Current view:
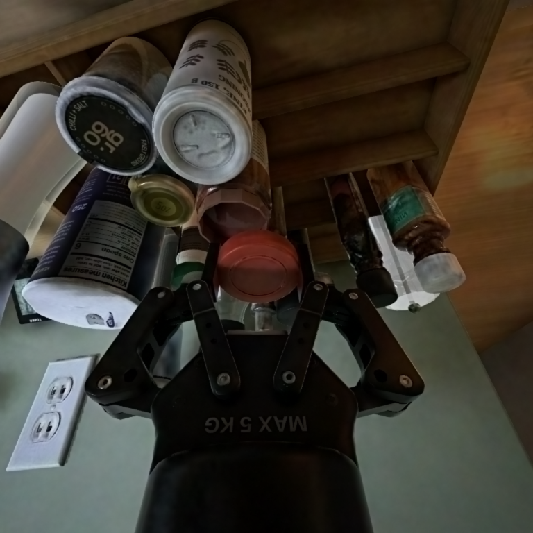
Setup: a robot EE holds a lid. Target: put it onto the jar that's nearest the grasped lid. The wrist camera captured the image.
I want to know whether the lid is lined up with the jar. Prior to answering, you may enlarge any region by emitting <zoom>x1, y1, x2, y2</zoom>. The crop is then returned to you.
<zoom>160, 150, 350, 340</zoom>
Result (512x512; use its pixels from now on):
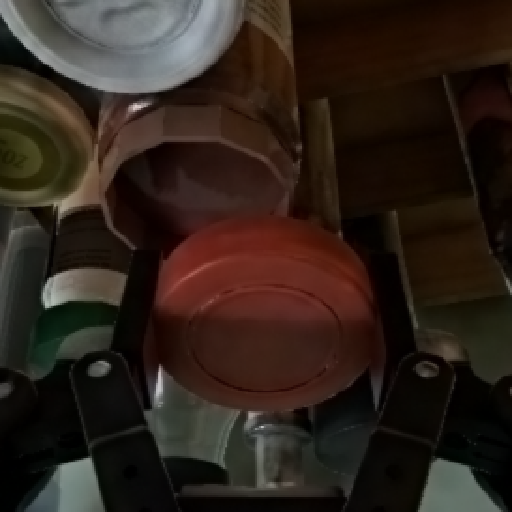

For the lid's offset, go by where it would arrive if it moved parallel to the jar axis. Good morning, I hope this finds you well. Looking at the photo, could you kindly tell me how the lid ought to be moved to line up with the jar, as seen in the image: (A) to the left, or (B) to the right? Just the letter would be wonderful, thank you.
A

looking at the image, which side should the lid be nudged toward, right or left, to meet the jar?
left

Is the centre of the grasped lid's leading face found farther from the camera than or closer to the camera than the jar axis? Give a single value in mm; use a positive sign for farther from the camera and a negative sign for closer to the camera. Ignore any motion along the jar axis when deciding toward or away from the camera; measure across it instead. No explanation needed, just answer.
+14.8

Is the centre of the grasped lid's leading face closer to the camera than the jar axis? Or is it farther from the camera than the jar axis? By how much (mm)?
14.8 mm farther

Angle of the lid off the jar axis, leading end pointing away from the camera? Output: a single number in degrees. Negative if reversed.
+12

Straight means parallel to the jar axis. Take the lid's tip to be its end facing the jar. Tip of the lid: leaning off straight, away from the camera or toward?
Away

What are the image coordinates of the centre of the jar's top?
(198, 210)

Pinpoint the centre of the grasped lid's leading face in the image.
(264, 302)

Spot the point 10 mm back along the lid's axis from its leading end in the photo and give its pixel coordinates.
(264, 329)

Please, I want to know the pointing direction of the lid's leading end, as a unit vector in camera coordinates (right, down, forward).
[-0.03, -0.69, 0.73]

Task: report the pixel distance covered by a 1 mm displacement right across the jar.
4.0

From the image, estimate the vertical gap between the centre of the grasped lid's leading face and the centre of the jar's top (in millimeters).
17.7

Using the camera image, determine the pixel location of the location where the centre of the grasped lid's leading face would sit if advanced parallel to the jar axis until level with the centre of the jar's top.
(262, 249)
